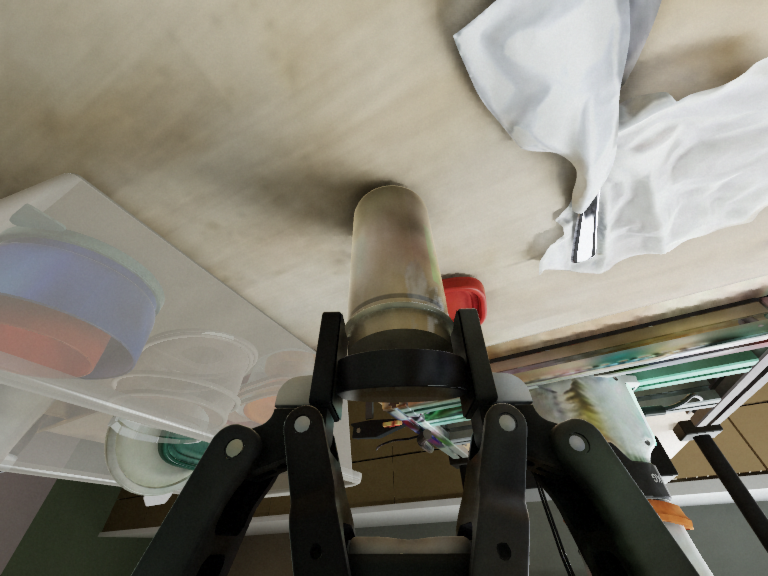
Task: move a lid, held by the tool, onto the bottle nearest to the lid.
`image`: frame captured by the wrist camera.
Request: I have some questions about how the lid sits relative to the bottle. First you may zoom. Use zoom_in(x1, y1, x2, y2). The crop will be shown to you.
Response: zoom_in(310, 240, 520, 450)
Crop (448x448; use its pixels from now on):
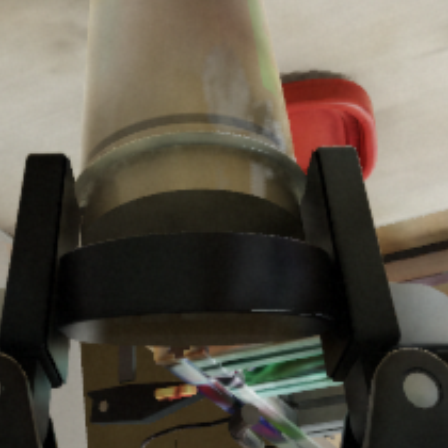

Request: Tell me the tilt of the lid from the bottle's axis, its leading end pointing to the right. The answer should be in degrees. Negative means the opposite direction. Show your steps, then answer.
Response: Leading end at (191,266)
10 mm back along its center line: (193,324)
If it were straight, that would be at (195,319)
The difference has a component of 1.7 px to the left
At about 5.72 px/mm, that's 1.7 / 5.72 = 0.3 mm
Its tail end leans asin(0.3 / 10) = 2° that way, so its leading end points to the right
Answer: 2

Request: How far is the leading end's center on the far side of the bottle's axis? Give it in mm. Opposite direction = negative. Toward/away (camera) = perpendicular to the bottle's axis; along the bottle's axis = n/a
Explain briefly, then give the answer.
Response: Leading end at (191,266), bottle at (192,251)
Gap along the axis ≈ 7.4 mm
Pushed straight on, it lands at (189,231)
Its miss has a component of 20.5 px nearer to the camera
Scale that way ≈ 2.54 px/mm
Offset = 20.5 / 2.54 = 8.1 mm
Answer: -8.1

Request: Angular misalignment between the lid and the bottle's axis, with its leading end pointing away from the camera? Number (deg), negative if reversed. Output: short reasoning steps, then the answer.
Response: If it were straight, the lid would be seen about 63° from end-on
It's seen about 78° from end-on
Its tail end leans 78 - 63 = 15° further from the camera, so its leading end points nearer to the camera
Answer: -15

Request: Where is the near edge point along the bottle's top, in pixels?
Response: (188,188)

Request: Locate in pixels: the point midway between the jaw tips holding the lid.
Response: (188,168)

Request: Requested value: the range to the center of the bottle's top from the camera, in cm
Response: 13.2 cm

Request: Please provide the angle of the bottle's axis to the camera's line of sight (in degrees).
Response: 62
